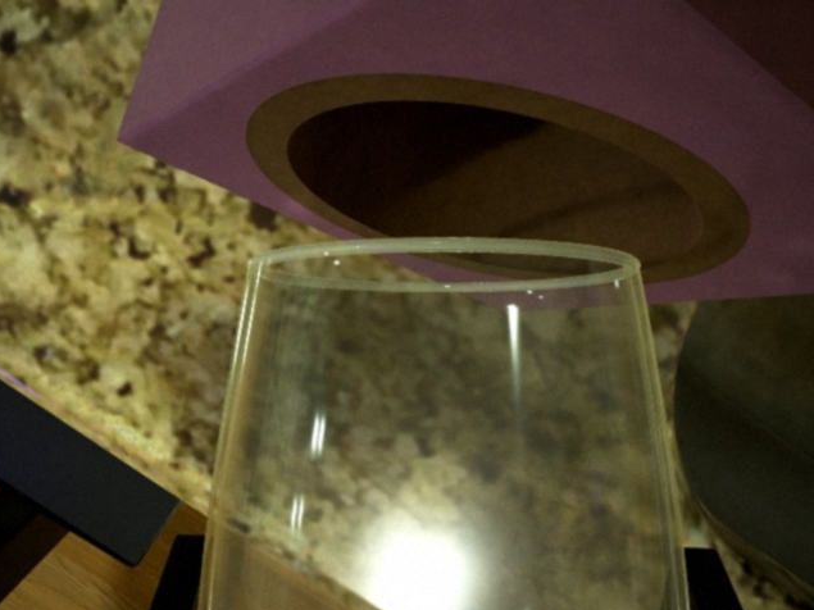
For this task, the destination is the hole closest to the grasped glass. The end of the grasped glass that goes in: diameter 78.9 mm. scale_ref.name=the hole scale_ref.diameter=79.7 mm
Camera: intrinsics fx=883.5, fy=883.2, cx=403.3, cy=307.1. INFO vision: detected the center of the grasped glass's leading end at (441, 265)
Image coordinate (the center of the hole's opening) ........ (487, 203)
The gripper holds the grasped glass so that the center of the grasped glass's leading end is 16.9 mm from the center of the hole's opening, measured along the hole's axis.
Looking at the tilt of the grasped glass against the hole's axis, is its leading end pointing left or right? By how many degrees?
Left, 12.6 degrees

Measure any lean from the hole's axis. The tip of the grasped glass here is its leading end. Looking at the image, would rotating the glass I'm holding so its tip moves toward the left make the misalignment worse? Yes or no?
Yes

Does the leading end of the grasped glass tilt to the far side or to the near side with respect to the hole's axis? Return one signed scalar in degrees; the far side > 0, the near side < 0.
-9.5

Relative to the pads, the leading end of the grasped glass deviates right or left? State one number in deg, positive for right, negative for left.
-1.8

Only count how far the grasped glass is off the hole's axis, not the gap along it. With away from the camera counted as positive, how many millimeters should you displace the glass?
10.0 mm

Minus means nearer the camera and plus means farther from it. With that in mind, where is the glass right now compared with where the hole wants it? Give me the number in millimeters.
-10.0 mm

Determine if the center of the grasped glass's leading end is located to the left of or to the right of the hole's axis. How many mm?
Left, 5.8 mm

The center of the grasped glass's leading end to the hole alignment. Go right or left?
Right

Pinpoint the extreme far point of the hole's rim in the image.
(471, 261)

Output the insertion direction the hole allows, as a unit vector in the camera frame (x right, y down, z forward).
[0.23, -0.95, 0.22]

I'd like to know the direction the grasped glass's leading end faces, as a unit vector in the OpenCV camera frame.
[0.00, -1.00, 0.07]

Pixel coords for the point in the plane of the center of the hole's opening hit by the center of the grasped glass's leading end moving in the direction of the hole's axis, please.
(461, 178)
